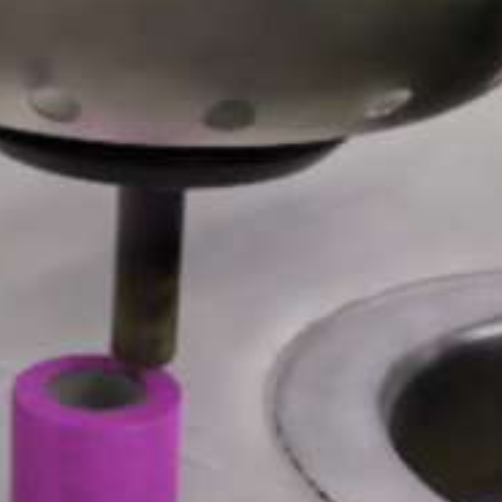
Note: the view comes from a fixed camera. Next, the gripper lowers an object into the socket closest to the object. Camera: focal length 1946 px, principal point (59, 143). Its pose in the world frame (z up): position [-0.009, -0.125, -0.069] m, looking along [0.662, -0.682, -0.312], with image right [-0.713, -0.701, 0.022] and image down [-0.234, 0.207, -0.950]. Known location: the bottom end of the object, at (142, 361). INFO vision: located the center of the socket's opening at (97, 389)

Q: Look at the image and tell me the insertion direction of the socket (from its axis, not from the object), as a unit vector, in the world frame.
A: [0.00, 0.00, -1.00]
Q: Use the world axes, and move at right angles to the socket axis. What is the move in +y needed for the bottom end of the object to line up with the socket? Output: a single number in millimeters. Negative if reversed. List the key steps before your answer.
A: Move right ≈ -4.4 mm, along [-0.74, -0.67, 0.00]
Move away from the camera ≈ -4.6 mm, along [0.67, -0.74, 0.00]
y: -4.4 × -0.67 + -4.6 × -0.74 = 6.4 mm
Answer: 6.4
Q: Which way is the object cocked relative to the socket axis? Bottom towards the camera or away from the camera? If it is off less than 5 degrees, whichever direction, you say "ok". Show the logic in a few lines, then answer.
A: If it were straight, the object would be seen about 66° from end-on
It's seen about 65° from end-on
Its upper end leans 66 - 65 = 1° towards the camera, so its bottom points away from the camera
Answer: ok
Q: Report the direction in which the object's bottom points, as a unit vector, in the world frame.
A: [0.01, 0.00, -1.00]
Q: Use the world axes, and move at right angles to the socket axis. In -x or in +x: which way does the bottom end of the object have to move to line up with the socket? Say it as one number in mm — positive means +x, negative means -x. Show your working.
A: Move right ≈ -4.4 mm, along [-0.74, -0.67, 0.00]
Move away from the camera ≈ -4.6 mm, along [0.67, -0.74, 0.00]
x: -4.4 × -0.74 + -4.6 × 0.67 = 0.2 mm
Answer: 0.2
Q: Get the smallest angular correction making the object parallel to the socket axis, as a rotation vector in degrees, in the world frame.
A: [0, 1, 0]
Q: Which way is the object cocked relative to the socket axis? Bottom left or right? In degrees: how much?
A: Left, 1 degree
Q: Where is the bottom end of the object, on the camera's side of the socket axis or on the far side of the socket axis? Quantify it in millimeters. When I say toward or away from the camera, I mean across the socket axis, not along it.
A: Far side, 4.6 mm
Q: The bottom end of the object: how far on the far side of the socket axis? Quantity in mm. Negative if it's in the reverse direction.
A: 4.6
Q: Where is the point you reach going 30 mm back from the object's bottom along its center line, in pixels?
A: (157, 77)
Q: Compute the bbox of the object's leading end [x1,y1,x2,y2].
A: [108, 347, 175, 375]
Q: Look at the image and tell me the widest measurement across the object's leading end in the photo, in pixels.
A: 67 px
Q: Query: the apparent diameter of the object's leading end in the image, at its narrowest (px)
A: 28 px
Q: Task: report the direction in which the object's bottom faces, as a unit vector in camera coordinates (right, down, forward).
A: [-0.03, 0.95, 0.32]
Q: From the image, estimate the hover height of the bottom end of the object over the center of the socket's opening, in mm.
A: 1.1 mm
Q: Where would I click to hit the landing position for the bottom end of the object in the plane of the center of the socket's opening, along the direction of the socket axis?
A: (141, 371)
